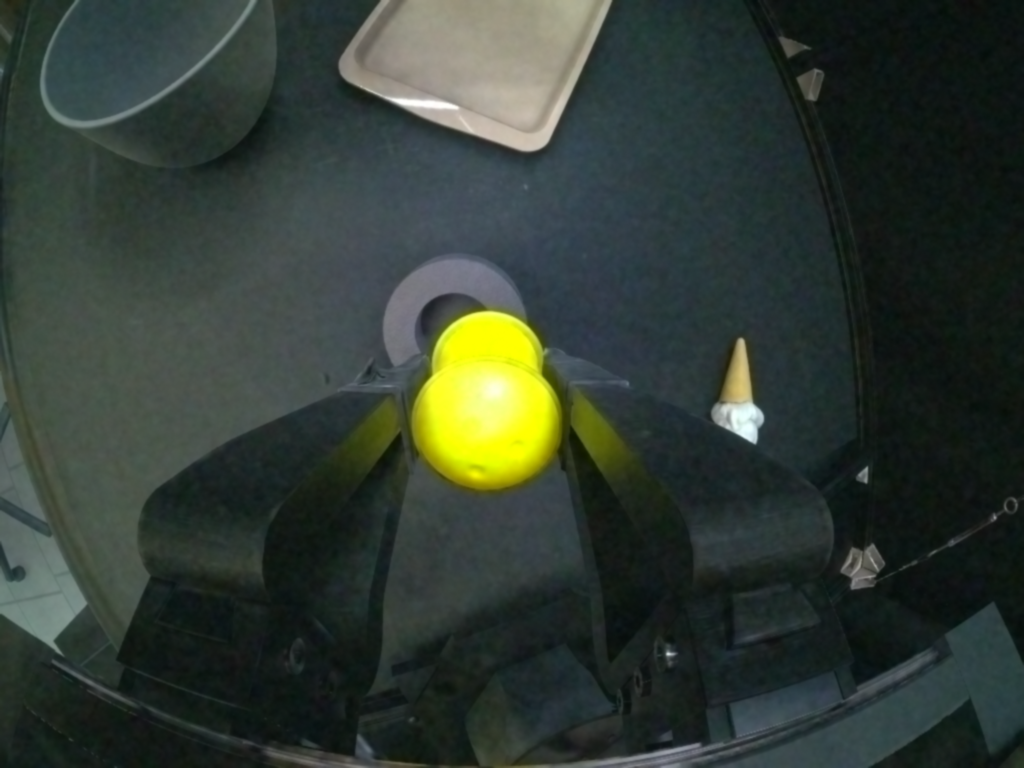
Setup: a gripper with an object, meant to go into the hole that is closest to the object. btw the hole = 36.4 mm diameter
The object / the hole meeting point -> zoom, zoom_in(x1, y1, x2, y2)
zoom_in(290, 200, 630, 540)
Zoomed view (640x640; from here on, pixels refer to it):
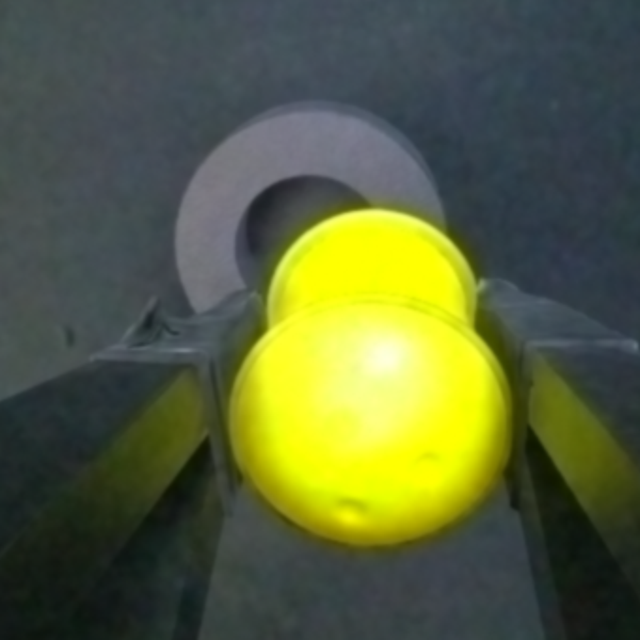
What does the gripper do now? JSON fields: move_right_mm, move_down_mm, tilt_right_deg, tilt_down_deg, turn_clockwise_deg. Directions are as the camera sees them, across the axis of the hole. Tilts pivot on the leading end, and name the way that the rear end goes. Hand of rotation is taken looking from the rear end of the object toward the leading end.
{"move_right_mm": -15.5, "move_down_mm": 7.6, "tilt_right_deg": 0, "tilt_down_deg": 1, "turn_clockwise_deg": 0}
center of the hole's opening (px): (309, 250)
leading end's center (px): (373, 312)
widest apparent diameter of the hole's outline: 152 px
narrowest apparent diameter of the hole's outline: 145 px
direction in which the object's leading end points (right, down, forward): [-0.04, -0.37, 0.93]
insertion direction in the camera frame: [-0.05, -0.38, 0.92]
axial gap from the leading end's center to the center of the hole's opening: 66 mm
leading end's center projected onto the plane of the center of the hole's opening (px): (374, 217)
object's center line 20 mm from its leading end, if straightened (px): (373, 362)
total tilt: 1°
